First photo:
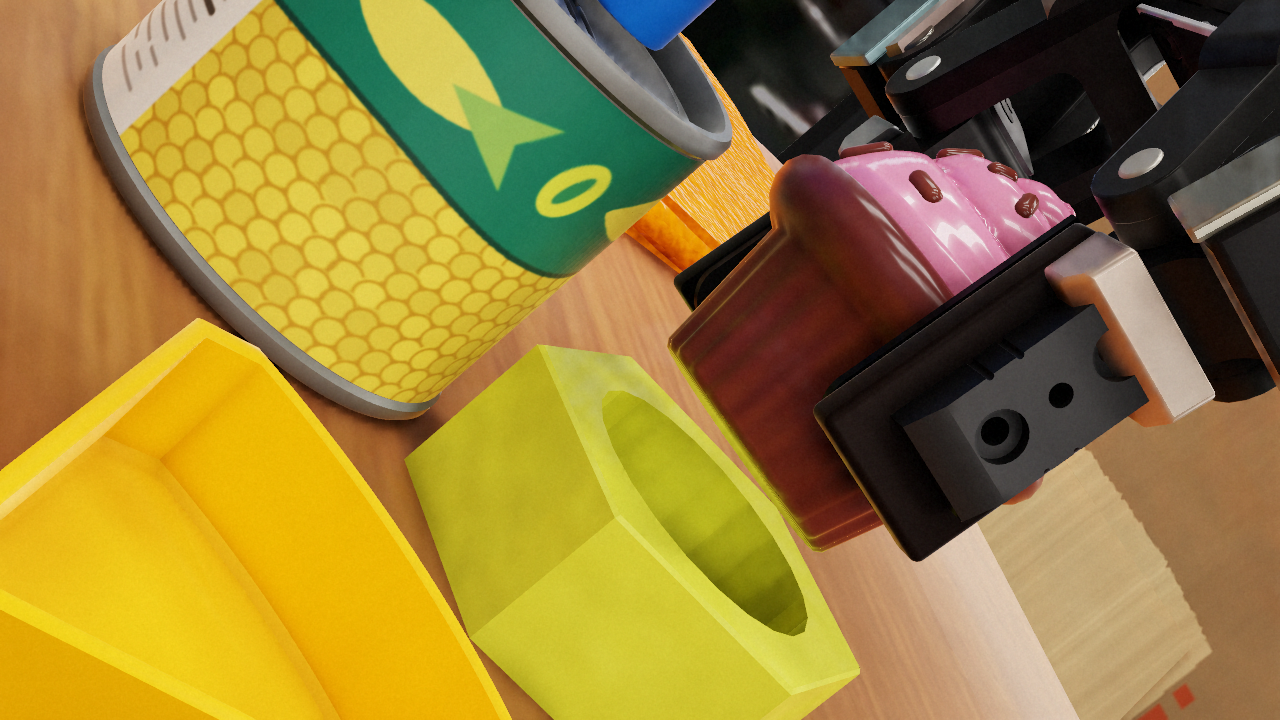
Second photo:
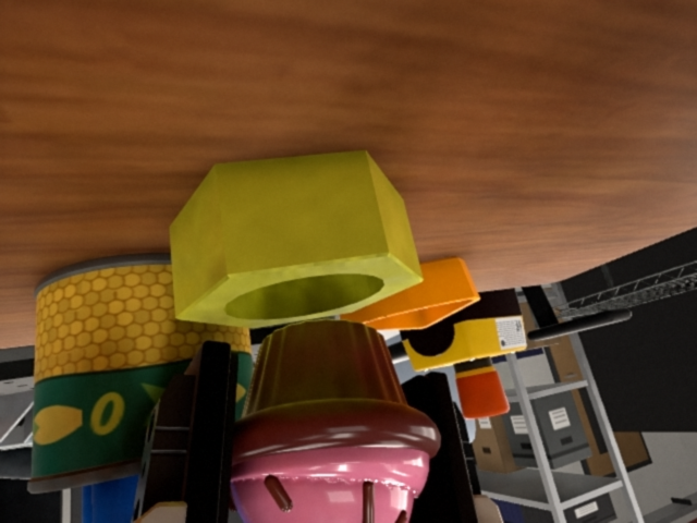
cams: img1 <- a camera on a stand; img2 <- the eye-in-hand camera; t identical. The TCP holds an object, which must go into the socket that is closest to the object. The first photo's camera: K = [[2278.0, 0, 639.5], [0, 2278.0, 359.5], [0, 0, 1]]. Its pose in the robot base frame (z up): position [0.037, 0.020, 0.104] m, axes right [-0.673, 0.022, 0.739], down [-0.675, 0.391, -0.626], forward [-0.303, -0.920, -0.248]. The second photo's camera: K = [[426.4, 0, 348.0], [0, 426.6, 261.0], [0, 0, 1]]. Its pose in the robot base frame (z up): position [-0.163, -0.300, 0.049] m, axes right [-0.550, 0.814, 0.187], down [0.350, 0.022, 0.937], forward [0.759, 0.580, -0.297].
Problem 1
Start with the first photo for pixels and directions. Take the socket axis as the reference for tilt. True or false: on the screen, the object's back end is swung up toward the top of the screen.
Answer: False

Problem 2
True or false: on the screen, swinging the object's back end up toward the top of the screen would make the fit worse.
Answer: False

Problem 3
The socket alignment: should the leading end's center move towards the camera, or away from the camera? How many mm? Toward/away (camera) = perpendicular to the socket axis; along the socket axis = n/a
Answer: 9 mm away

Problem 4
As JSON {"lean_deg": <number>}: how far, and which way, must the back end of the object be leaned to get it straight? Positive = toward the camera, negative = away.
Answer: {"lean_deg": 17}

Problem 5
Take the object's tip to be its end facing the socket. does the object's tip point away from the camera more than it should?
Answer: no

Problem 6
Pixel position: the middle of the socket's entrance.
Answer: (706, 510)

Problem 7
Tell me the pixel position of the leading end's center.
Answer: (739, 448)

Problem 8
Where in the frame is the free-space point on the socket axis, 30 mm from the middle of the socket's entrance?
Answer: (882, 367)

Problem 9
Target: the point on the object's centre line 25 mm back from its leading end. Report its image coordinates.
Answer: (900, 333)

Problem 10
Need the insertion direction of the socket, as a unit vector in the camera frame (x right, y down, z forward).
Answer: [-0.74, 0.63, 0.25]

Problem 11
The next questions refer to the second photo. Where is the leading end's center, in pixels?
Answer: (323, 345)

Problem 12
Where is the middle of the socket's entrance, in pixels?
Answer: (306, 299)

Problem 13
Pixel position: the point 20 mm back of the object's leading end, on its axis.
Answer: (326, 423)

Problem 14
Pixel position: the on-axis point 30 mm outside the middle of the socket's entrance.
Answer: (326, 424)

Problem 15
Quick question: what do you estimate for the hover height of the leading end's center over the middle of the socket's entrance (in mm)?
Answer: 11

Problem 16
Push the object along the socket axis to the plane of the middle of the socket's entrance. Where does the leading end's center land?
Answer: (316, 305)

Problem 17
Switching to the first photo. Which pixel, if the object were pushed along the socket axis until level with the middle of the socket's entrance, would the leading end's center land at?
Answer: (675, 501)
